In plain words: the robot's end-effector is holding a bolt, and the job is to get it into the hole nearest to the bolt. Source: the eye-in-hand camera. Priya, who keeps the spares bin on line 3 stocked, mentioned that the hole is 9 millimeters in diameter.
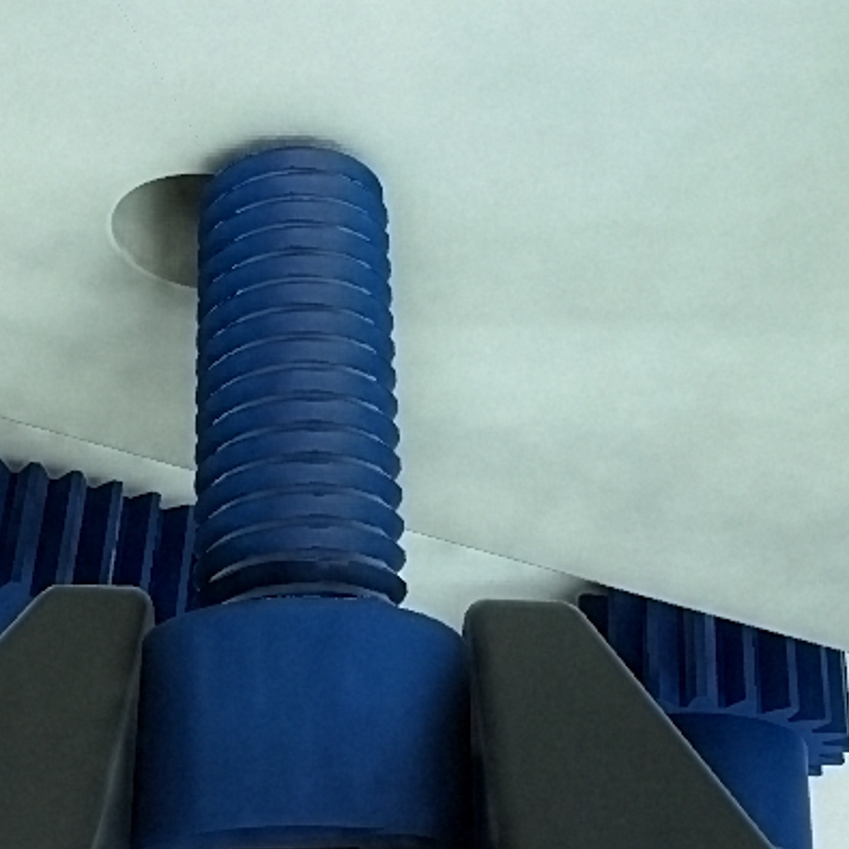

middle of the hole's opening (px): (210, 237)
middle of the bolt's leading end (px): (292, 203)
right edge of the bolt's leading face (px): (388, 205)

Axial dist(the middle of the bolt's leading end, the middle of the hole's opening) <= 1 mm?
yes
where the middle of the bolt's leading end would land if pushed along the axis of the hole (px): (294, 185)
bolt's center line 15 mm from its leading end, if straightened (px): (260, 518)
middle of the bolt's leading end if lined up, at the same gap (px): (208, 254)

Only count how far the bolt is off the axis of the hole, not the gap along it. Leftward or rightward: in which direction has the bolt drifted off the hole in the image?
Rightward

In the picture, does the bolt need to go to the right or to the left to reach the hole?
It needs to go to the left.

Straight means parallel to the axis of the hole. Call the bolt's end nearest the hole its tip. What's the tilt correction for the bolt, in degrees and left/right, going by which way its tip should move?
6° right

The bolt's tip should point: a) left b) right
b

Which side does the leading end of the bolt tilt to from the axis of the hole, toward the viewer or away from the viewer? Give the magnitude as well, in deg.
1° toward

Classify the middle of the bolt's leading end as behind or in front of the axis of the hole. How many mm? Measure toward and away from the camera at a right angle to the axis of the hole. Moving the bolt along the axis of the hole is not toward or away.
4.6 mm in front

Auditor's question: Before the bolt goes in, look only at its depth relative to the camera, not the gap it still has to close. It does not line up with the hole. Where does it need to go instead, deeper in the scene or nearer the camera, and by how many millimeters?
Deeper in the scene, 4.6 mm
